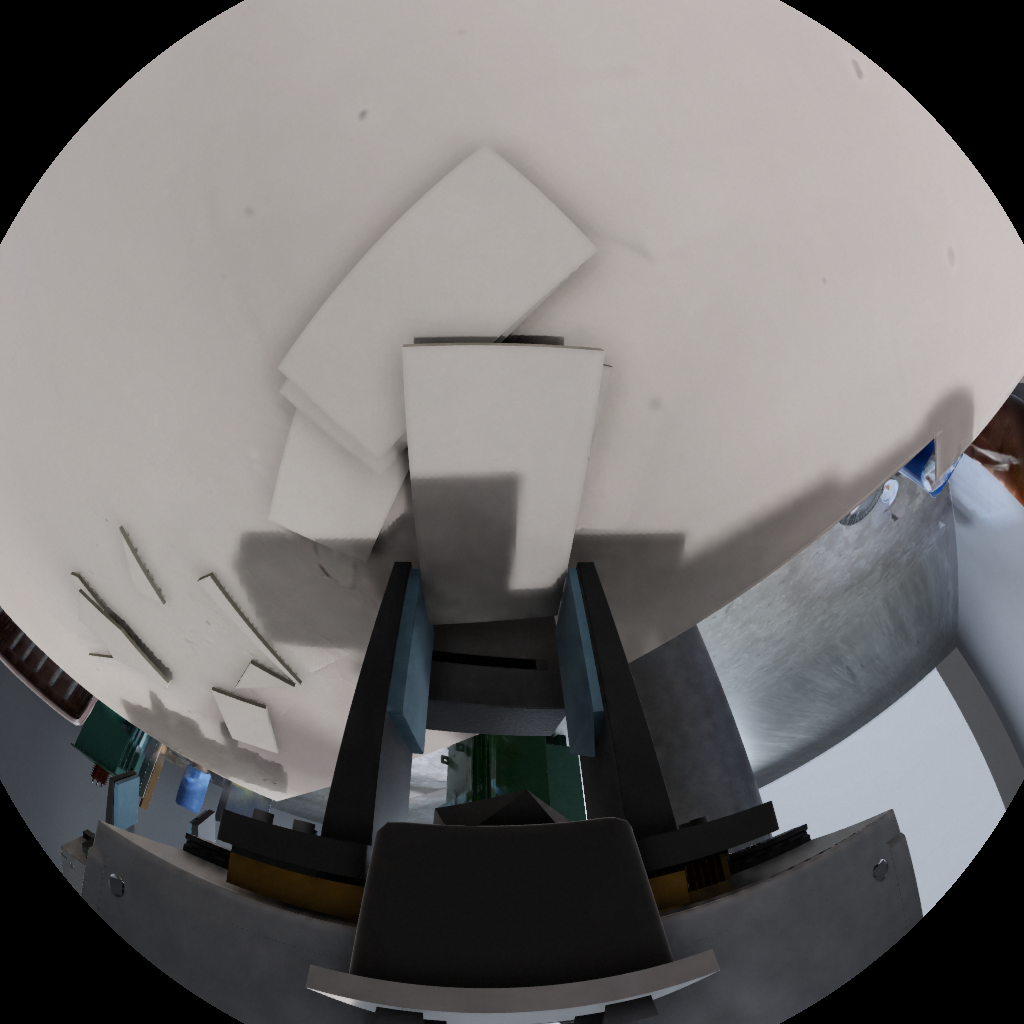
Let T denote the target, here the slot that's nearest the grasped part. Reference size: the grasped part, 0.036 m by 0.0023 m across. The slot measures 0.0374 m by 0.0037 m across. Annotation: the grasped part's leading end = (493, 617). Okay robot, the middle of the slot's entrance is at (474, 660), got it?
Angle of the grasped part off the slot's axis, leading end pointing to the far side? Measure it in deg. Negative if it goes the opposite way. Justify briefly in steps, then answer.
If it were straight, the grasped part would be seen about 41° from end-on
It's seen about 39° from end-on
Its back end leans 41 - 39 = 2° to the near side, so its leading end points to the far side
Answer: 2
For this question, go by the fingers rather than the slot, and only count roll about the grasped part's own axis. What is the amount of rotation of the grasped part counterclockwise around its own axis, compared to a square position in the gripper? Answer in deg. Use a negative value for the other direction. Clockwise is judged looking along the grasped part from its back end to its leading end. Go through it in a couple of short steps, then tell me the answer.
Across its leading end, its midline runs from (428, 621) to (556, 612)
Square in the fingers, that would run from (428, 616) to (557, 617)
So it's rolled about 6° counterclockwise
Answer: 6
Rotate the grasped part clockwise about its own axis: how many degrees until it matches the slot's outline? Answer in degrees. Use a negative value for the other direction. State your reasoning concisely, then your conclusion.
Across its leading end, its midline runs from (428, 621) to (556, 612)
Matched to the slot, that would run from (428, 616) to (557, 617)
So it's rolled about 6° counterclockwise
Answer: 6
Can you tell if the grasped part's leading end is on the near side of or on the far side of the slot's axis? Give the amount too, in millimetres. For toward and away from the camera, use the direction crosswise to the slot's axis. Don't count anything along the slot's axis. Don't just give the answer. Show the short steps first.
Leading end at (493, 617), slot at (474, 660)
Gap along the axis ≈ 15.5 mm
Pushed straight in, it lands at (484, 649)
Its miss has a component of 12.4 px to the far side
Scale that way ≈ 2.66 px/mm
Offset = 12.4 / 2.66 = 4.7 mm
Answer: 4.7 mm to the far side
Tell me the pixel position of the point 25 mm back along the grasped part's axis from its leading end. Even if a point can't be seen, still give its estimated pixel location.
(496, 550)
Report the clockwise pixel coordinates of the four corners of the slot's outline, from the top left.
(412, 647), (535, 659), (536, 669), (411, 657)
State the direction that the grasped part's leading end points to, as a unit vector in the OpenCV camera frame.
[-0.06, 0.81, 0.58]
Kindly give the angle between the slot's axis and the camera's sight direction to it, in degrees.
35
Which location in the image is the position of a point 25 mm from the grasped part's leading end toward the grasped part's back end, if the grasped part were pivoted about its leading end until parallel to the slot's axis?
(511, 550)
